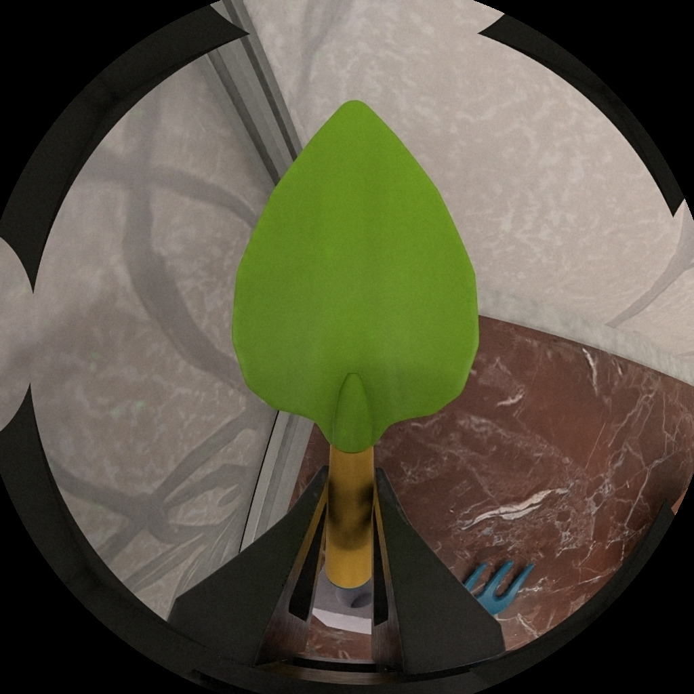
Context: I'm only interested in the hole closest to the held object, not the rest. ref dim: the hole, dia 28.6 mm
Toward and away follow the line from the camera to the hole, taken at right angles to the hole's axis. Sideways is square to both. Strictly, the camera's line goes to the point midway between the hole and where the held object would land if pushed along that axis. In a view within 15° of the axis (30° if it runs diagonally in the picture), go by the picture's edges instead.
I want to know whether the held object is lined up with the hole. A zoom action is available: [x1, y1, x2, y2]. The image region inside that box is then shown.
[230, 410, 440, 620]
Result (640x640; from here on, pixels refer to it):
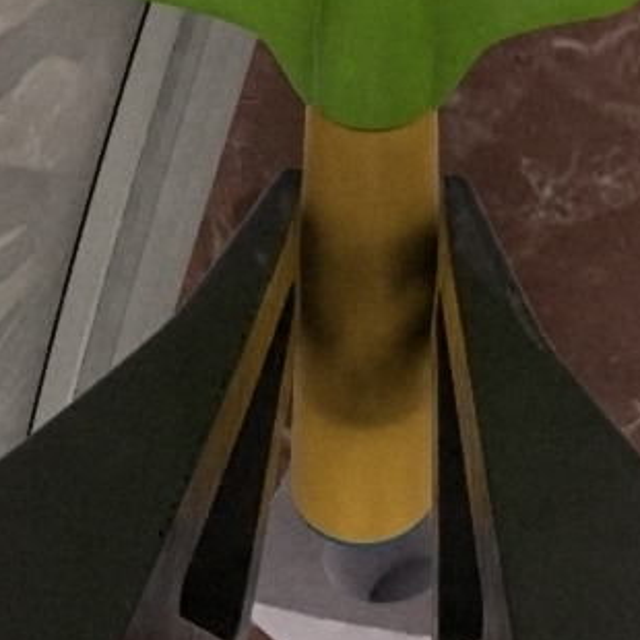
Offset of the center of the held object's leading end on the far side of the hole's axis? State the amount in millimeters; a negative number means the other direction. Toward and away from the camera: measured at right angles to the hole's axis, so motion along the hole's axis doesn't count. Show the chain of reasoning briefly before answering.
Leading end at (362, 494), hole at (388, 547)
Gap along the axis ≈ 21.5 mm
Pushed straight in, it lands at (387, 535)
Its miss has a component of 11.7 px to the far side
Scale that way ≈ 3.73 px/mm
Offset = 11.7 / 3.73 = 3.1 mm
Answer: 3.1
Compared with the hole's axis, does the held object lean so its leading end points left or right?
left
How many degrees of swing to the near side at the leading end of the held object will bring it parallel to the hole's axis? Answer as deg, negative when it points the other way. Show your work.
Leading end at (362, 494)
50 mm back along its center line: (366, 368)
If it were straight, that would be at (285, 352)
The difference has a component of 40.5 px to the near side
At about 4.56 px/mm, that's 40.5 / 4.56 = 8.9 mm
Its tail end leans asin(8.9 / 50) = 10° that way, so its leading end points to the far side
Answer: 10
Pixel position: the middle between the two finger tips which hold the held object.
(373, 200)
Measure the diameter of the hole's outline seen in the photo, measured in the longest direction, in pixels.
135 px
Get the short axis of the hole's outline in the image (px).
105 px
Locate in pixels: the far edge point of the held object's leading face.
(337, 445)
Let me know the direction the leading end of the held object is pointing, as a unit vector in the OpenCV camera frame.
[0.00, 0.97, 0.26]
